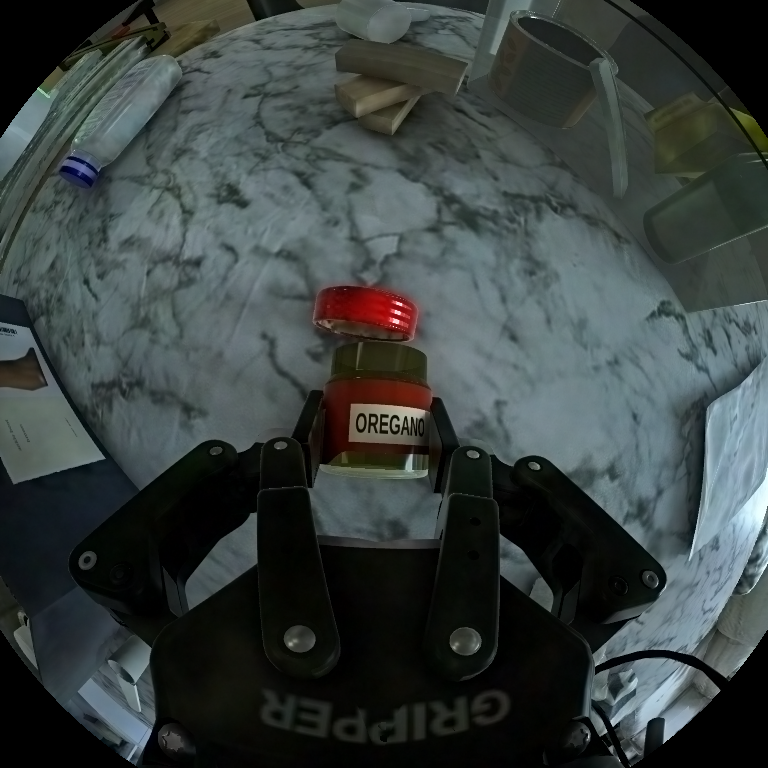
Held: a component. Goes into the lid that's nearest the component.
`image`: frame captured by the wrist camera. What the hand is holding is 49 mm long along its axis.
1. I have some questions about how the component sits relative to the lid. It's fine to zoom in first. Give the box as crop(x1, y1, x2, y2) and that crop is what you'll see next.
crop(250, 260, 510, 520)
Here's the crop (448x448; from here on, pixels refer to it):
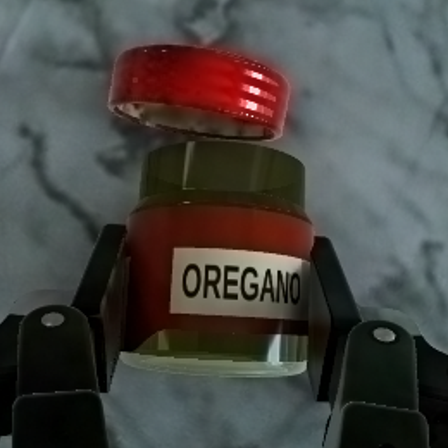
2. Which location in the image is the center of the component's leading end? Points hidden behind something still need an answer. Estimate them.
(223, 169)
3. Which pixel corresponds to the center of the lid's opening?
(194, 123)
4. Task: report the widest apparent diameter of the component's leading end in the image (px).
163
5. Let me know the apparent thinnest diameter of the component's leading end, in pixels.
51
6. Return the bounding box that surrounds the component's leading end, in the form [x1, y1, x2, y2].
[142, 140, 304, 191]
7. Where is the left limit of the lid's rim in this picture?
(114, 111)
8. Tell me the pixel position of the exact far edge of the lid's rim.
(194, 135)
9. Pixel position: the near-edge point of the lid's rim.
(193, 107)
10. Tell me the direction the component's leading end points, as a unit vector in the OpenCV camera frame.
[0.04, -0.97, 0.23]
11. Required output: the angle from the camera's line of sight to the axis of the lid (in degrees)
81
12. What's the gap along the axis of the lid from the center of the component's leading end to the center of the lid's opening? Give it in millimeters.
10.1 mm
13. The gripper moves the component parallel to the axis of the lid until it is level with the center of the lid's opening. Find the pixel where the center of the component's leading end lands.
(230, 129)
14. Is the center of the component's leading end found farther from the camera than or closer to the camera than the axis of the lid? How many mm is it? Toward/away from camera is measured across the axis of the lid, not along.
Unclear from this view: somewhere between 10.0 mm closer and 2.0 mm farther. I'd look again from closer, or from another side.
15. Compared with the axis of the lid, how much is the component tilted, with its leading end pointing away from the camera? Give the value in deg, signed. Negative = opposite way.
13
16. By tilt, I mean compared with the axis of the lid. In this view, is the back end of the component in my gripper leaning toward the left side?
No
